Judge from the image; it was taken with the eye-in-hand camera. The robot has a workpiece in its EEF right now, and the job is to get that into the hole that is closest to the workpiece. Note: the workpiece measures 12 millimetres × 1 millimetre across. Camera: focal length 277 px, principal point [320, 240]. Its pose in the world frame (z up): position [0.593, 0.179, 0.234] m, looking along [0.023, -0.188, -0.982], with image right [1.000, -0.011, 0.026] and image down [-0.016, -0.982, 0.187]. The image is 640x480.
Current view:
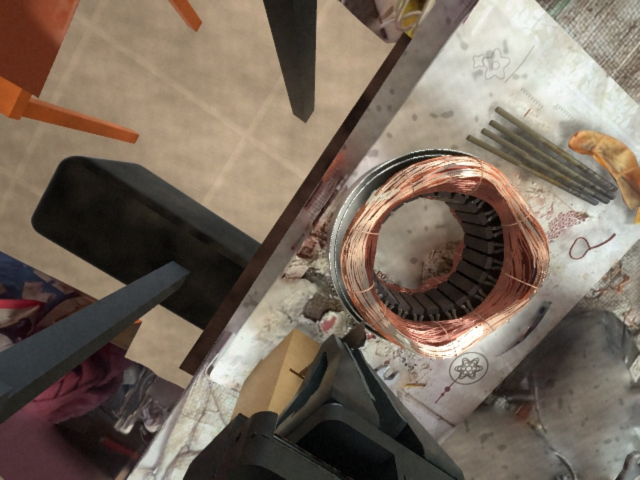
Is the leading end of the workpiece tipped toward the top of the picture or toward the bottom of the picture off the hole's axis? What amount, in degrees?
0°
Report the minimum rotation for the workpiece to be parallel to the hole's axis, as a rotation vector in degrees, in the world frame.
[0, 0, 0]
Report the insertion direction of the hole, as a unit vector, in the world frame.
[-0.59, -0.75, -0.29]
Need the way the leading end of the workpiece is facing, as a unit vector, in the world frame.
[-0.58, -0.75, -0.30]
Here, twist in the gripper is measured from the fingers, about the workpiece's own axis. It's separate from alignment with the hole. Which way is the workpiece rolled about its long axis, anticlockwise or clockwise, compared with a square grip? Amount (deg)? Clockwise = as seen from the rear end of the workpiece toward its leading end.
10° anticlockwise
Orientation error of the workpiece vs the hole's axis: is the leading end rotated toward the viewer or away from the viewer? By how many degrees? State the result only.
1° away
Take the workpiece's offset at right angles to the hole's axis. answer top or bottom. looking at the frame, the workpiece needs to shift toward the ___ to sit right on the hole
top
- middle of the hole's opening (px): [297, 374]
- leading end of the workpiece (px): [306, 376]
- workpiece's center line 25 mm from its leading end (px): [328, 357]
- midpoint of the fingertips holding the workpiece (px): [340, 348]
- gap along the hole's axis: 5.7 mm
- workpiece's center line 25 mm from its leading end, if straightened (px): [328, 357]
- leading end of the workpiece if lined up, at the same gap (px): [302, 370]
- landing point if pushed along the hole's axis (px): [301, 380]
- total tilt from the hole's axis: 1°
